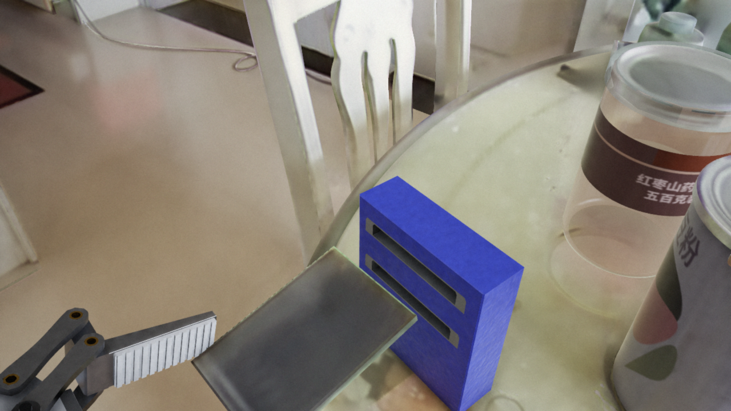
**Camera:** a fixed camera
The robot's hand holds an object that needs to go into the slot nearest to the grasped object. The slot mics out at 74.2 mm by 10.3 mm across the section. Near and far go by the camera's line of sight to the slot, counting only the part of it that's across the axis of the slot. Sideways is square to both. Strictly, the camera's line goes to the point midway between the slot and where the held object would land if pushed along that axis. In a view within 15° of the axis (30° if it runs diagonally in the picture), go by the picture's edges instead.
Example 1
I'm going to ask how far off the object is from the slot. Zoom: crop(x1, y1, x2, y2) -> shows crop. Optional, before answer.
crop(140, 51, 500, 411)
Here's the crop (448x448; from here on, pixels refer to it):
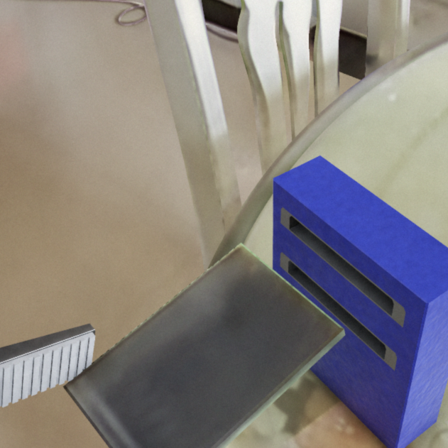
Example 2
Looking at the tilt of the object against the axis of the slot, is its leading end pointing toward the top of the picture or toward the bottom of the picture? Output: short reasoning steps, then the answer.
Leading end at [290, 285]
50 mm back along its center line: [207, 357]
If it were straight, that would be at [199, 338]
The difference has a component of 20.1 px toward the bottom of the picture
At about 2.33 px/mm, that's 20.1 / 2.33 = 8.6 mm
Its tail end leans asin(8.6 / 50) = 10° that way, so its leading end points toward the top of the picture
Answer: Up
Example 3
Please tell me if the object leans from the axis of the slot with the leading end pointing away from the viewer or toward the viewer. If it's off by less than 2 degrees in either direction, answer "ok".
Toward
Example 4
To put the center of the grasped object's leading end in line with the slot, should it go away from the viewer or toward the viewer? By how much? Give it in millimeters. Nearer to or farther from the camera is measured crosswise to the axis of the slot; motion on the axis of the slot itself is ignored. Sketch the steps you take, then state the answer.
Leading end at [290, 285], slot at [337, 262]
Gap along the axis ≈ 29.0 mm
Pushed straight in, it lands at [336, 258]
Its miss has a component of 1.2 px toward the viewer
Scale that way ≈ 1.05 px/mm
Offset = 1.2 / 1.05 = 1.1 mm
Answer: Away, 1.1 mm
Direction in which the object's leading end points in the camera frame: [0.73, -0.58, 0.36]
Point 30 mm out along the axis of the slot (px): [289, 291]
